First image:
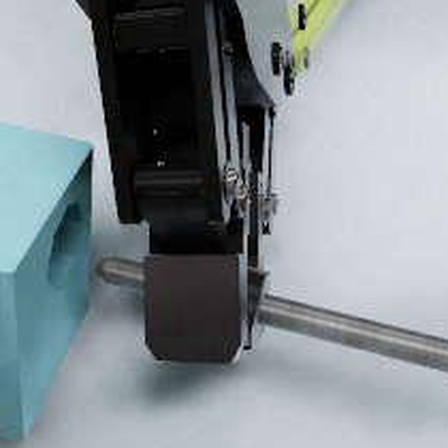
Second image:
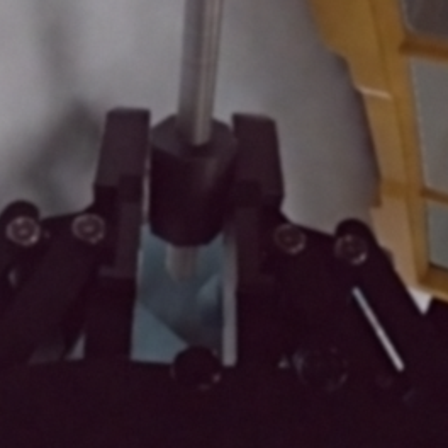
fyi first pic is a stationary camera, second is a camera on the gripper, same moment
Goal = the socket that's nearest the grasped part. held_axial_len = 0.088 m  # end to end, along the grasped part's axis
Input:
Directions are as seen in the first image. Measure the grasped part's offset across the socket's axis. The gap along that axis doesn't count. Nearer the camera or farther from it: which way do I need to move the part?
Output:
Nearer the camera.
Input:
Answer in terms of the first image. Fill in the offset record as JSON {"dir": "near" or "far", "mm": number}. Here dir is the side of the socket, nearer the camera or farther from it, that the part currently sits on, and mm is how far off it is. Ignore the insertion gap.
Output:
{"dir": "far", "mm": 12.0}
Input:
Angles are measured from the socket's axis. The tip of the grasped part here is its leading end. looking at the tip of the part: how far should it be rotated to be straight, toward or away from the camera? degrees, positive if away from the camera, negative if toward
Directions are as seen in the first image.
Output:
-8°
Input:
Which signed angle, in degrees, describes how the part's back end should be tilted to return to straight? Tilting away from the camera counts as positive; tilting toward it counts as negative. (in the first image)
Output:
+8°
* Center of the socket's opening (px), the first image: (65, 247)
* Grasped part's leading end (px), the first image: (98, 266)
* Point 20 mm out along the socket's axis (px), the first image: (164, 272)
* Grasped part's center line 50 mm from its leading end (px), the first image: (337, 328)
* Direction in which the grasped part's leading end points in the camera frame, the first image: [-0.94, -0.22, 0.27]
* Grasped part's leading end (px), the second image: (181, 276)
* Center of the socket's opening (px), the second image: (241, 300)
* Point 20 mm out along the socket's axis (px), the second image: (239, 227)
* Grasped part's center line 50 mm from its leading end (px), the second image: (199, 55)
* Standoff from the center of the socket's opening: 4.6 mm
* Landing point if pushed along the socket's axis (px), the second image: (182, 292)
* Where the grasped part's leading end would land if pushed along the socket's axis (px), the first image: (77, 261)
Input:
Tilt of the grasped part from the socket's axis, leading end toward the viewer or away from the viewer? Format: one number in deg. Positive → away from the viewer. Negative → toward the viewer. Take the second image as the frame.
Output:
1
